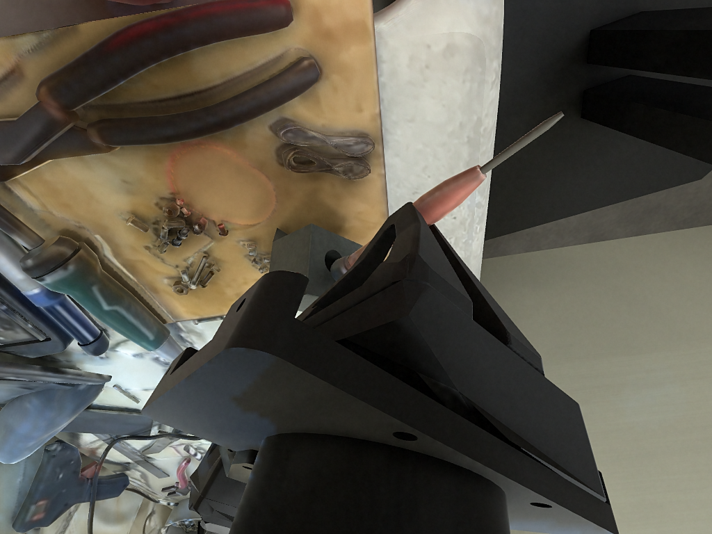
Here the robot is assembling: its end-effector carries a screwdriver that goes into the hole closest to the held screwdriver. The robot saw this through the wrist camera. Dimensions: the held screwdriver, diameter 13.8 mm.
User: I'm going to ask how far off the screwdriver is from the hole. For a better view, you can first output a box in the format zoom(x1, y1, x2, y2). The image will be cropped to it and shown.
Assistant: zoom(310, 240, 410, 340)
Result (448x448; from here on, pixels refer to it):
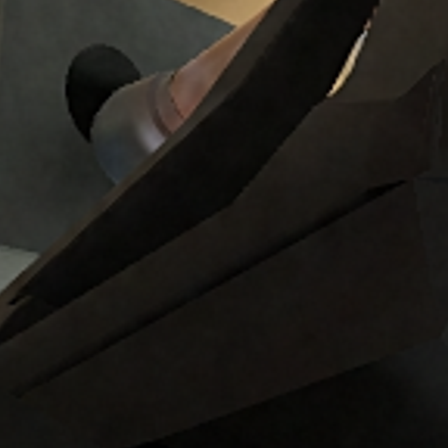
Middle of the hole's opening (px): (108, 99)
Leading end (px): (125, 154)
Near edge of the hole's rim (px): (68, 110)
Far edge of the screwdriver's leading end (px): (157, 143)
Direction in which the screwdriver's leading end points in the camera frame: [-0.61, 0.43, 0.67]
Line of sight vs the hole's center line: 44.6 deg
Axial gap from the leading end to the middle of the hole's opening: 4 mm
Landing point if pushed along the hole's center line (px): (105, 160)
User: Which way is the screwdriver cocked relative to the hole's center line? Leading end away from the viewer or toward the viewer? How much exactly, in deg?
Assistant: Away, 1.3 deg
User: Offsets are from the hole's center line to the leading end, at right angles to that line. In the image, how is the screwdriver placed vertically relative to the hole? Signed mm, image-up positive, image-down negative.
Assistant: -7 mm
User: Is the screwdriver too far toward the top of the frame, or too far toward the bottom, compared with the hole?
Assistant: Too far toward the bottom
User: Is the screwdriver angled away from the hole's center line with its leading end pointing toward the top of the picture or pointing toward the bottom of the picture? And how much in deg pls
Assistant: Down, 13.9 deg
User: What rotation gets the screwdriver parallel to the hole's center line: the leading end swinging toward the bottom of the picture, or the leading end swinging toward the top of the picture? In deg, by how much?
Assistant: Up, 13.9 deg
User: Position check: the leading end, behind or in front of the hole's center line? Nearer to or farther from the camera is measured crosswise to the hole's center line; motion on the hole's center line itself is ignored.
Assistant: In front
